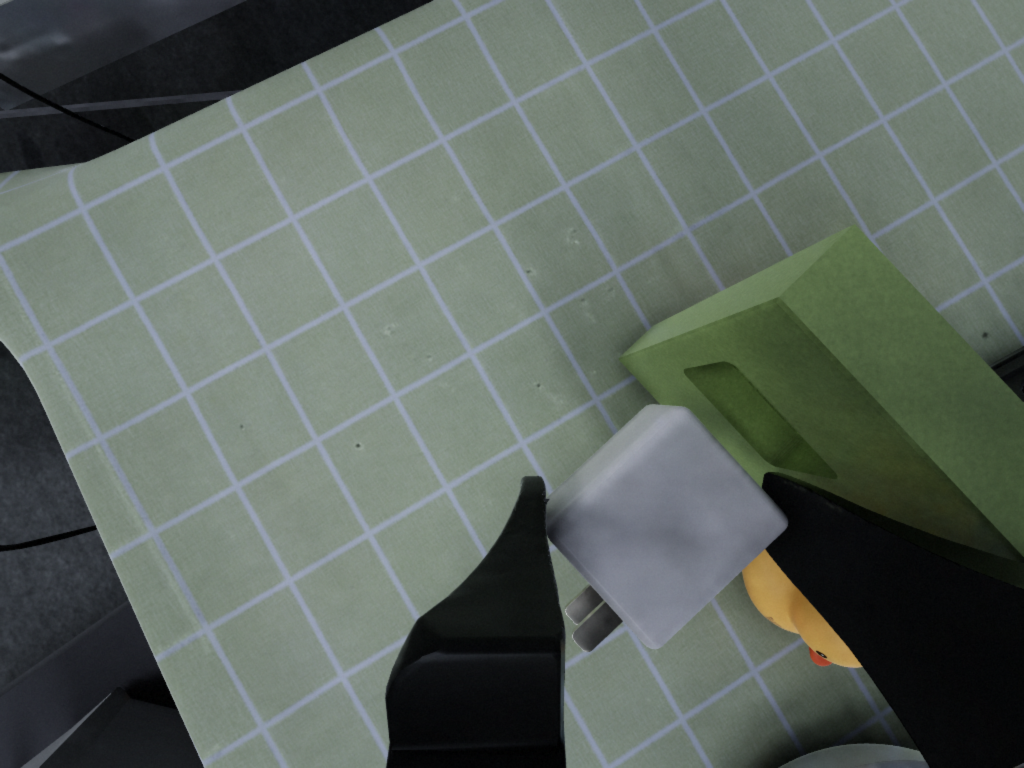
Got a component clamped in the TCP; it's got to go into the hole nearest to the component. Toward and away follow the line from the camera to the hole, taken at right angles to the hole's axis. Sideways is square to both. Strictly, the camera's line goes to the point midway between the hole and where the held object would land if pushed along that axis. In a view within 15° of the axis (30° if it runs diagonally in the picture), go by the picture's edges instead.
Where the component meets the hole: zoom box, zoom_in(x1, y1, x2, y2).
zoom_in(550, 230, 1000, 680)
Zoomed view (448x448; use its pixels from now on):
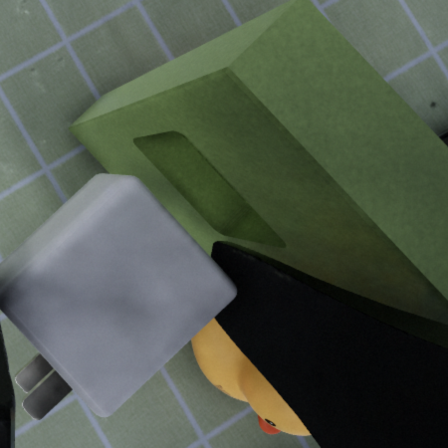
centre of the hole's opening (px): [201, 187]
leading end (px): [165, 223]
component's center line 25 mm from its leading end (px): [105, 279]
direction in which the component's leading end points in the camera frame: [0.74, -0.67, 0.03]
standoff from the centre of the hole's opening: 17 mm
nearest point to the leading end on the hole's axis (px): [162, 226]
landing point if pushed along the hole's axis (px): [204, 184]
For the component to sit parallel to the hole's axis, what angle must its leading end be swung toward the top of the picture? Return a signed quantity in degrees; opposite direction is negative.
2
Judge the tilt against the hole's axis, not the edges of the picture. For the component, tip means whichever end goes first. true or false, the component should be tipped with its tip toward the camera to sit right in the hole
false
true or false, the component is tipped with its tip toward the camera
true
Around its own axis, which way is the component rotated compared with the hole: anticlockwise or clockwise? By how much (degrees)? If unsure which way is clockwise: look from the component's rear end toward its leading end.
0 deg
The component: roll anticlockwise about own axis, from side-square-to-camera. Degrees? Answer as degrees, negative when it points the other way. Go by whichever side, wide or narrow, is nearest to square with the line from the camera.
-25
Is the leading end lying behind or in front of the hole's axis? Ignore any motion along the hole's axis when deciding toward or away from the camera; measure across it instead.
in front
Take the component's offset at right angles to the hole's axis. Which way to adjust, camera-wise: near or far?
Far.
